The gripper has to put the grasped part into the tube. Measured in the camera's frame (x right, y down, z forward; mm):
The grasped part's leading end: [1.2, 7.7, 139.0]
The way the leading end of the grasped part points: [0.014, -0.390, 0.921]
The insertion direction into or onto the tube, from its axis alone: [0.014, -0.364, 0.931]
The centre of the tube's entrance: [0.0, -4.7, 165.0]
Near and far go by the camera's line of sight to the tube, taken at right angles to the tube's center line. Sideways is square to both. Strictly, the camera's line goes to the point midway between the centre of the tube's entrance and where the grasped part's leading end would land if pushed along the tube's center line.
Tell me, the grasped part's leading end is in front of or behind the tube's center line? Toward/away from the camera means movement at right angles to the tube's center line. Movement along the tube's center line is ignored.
Behind
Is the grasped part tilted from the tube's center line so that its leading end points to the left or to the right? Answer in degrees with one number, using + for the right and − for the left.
0
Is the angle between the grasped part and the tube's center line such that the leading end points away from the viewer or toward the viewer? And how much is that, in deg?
Toward, 2°
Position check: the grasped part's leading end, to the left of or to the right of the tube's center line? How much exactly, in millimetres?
Right, 1.6 mm
